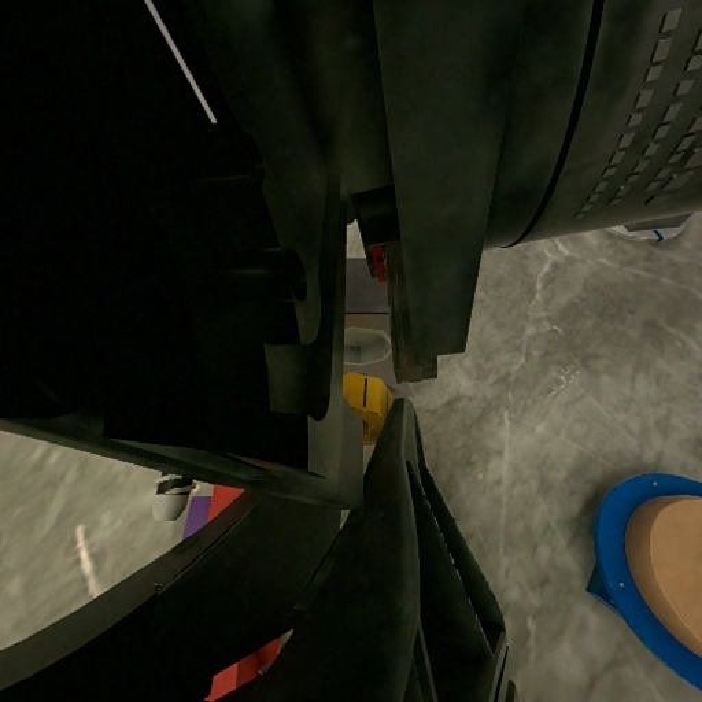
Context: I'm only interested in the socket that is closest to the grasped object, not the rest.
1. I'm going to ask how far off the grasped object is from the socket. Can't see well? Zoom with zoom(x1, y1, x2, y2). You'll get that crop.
zoom(290, 320, 430, 460)
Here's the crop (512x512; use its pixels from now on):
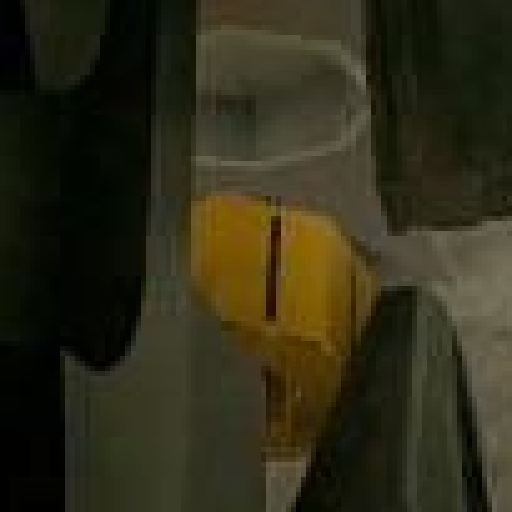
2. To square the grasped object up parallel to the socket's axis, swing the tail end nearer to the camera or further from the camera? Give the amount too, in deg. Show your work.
If it were straight, the grasped object would be seen about 70° from end-on
It's seen about 54° from end-on
Its tail end leans 70 - 54 = 16° nearer to the camera, so its leading end points further from the camera
=> 16° further
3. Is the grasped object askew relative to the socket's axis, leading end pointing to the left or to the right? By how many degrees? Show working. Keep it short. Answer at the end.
Leading end at (241, 273)
10 mm back along its center line: (234, 343)
If it were straight, that would be at (241, 353)
The difference has a component of 6.9 px to the left
At about 8.5 px/mm, that's 6.9 / 8.5 = 0.8 mm
Its tail end leans asin(0.8 / 10) = 5° that way, so its leading end points to the right
=> 5° right
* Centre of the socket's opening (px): (242, 106)
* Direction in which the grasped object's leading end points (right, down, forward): [0.09, -0.71, 0.69]
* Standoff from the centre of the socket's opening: 23.8 mm
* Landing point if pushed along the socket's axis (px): (241, 105)
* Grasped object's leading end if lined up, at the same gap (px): (242, 274)
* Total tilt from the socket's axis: 16°
